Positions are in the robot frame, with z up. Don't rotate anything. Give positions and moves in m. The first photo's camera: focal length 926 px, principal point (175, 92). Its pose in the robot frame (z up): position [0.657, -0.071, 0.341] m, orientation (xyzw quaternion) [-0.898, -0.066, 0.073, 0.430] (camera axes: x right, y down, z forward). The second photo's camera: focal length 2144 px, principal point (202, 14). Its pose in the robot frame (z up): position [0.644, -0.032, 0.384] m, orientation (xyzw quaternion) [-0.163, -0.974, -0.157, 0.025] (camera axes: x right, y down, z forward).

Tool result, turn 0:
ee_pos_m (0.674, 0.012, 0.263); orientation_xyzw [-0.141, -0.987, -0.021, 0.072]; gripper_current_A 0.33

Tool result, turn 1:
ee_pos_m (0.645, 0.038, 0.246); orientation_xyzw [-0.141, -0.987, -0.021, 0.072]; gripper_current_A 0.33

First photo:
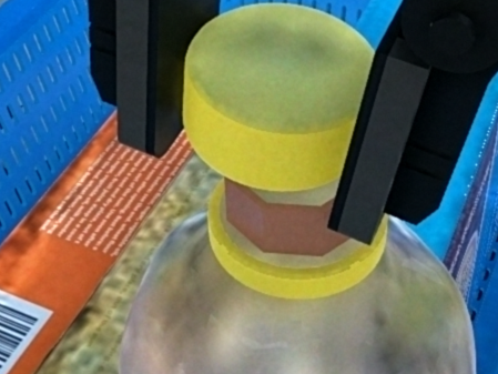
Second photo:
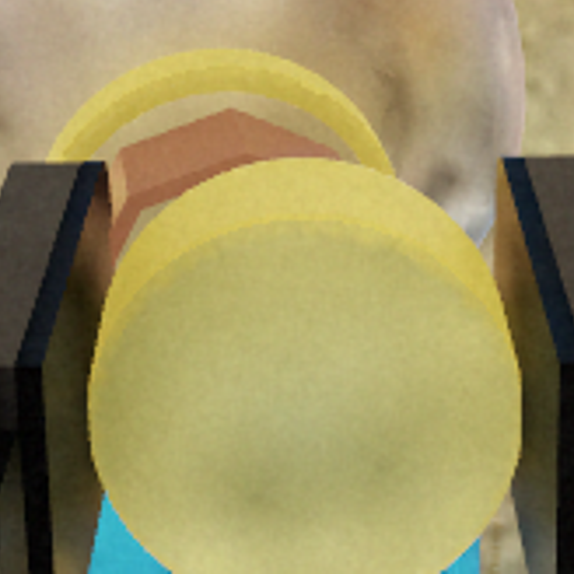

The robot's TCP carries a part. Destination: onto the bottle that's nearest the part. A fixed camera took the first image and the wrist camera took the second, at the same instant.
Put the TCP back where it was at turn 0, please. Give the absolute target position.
(0.674, 0.012, 0.263)
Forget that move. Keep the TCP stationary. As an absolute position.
(0.645, 0.038, 0.246)
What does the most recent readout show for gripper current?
0.33 A
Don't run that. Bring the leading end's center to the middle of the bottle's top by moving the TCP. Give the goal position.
(0.649, 0.036, 0.240)
